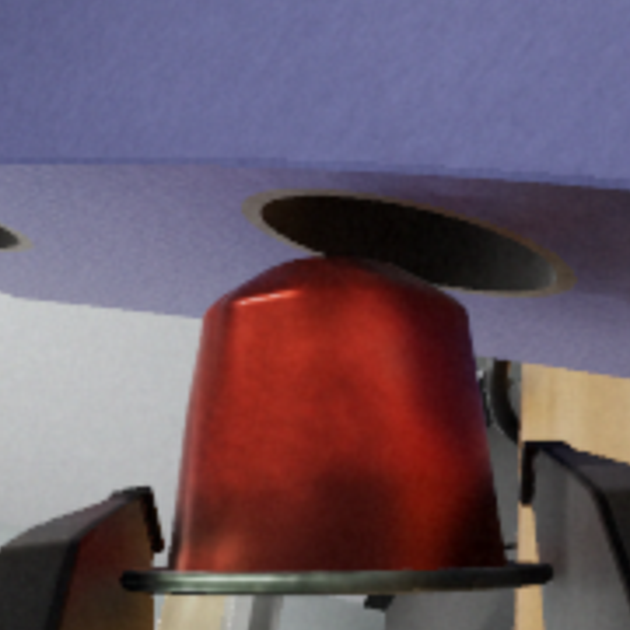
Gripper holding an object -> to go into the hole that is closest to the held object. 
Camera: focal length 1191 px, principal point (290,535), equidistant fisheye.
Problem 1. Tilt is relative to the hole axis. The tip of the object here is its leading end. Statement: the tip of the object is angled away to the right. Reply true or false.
false

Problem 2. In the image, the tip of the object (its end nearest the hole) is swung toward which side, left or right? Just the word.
left

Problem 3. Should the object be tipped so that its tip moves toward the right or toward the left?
Its tip should move toward the right.

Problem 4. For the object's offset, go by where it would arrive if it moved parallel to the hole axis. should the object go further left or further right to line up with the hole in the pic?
further right

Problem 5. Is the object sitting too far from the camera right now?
No

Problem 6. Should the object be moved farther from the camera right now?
Yes

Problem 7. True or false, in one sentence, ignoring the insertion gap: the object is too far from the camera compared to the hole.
False, it is not too far from the camera.
